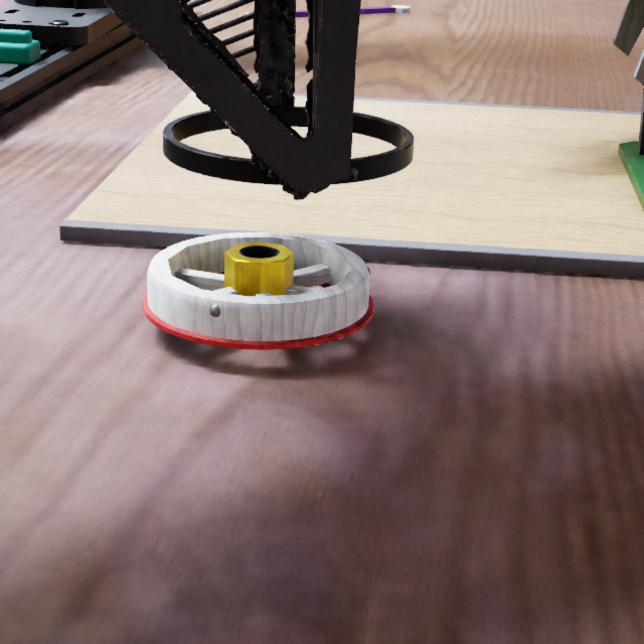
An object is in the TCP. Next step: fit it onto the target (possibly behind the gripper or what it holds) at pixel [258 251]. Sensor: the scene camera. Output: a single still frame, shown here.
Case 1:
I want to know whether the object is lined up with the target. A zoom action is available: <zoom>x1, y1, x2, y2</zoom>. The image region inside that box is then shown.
<zoom>130, 0, 500, 370</zoom>
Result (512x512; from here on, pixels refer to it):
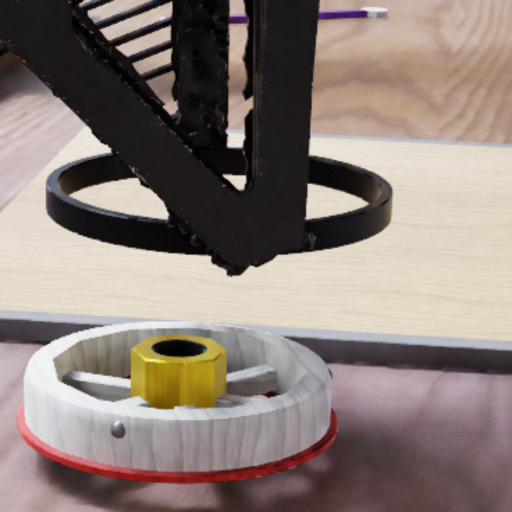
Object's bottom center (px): (219, 210)
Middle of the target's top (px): (178, 348)
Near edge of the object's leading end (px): (220, 256)
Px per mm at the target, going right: 4.7
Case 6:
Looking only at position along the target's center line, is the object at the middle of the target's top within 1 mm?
No
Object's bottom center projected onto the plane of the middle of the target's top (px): (215, 345)
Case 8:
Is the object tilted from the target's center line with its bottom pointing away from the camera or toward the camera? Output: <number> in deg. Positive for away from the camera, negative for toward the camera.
0
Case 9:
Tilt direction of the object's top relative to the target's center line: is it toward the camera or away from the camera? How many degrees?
0°
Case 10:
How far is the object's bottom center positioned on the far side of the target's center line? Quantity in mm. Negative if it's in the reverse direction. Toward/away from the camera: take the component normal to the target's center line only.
2.4
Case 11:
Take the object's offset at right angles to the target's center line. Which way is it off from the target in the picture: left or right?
Right
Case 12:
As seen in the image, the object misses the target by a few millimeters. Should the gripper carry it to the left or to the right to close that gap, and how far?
To the left, 8.0 mm
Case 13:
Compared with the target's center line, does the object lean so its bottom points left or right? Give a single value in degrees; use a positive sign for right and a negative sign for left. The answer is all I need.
0
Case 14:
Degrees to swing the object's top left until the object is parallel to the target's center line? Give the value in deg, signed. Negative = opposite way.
0
